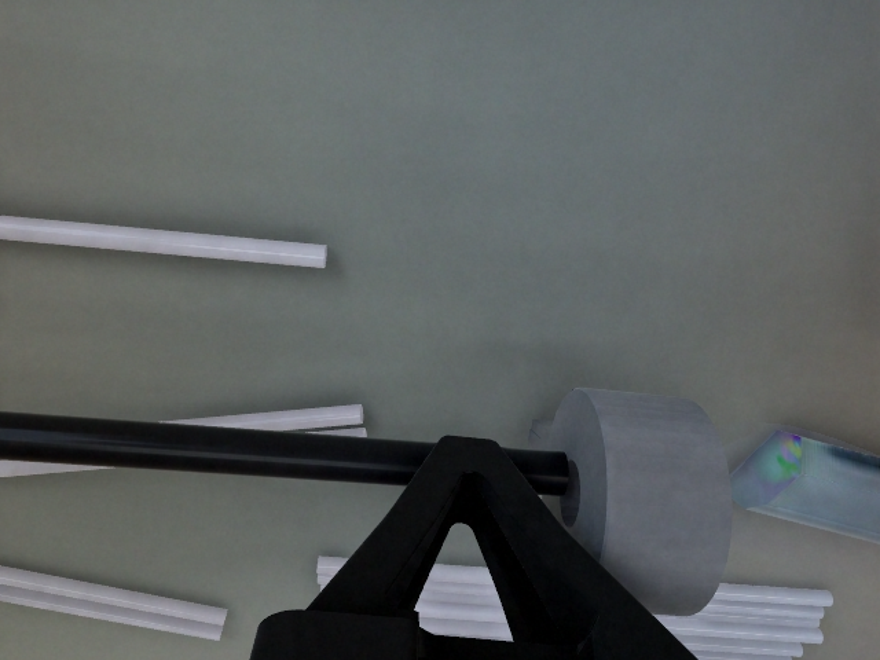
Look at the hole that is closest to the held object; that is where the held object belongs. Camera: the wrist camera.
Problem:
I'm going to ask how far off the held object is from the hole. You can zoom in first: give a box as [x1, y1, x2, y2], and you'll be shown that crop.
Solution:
[450, 420, 620, 590]
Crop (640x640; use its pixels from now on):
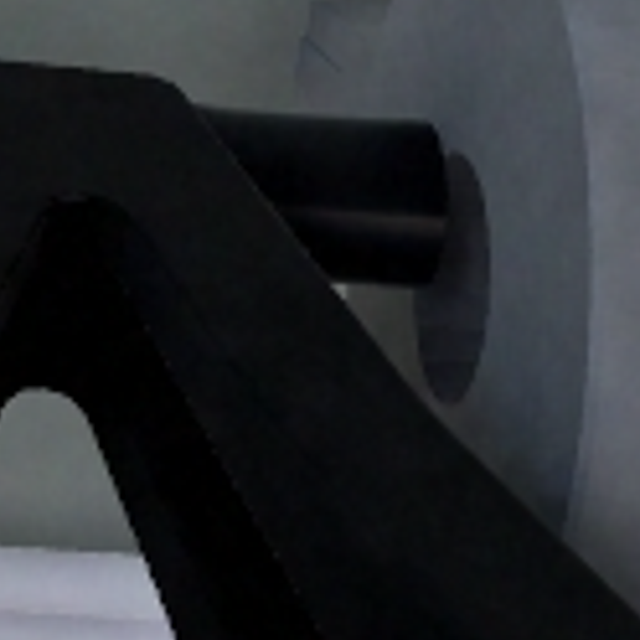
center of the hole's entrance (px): (450, 277)
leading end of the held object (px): (421, 203)
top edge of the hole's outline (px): (454, 150)
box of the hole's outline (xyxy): [414, 151, 490, 407]
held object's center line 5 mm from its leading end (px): (350, 198)
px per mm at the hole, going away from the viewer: 4.7
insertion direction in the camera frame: [0.99, 0.10, 0.09]
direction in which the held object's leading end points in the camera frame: [0.99, 0.09, 0.10]
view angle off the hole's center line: 73 degrees
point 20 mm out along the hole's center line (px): (149, 252)
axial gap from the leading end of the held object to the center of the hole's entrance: 0.0003 m
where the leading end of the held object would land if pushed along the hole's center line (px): (425, 204)
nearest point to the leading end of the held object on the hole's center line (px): (446, 277)
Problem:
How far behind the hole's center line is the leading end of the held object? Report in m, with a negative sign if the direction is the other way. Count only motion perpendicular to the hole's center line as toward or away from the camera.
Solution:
0.0062
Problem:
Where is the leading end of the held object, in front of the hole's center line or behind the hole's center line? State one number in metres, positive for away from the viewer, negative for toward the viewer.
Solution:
0.0062
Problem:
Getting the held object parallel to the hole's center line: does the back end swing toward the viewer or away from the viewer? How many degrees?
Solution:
0 degrees
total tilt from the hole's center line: 1 degree
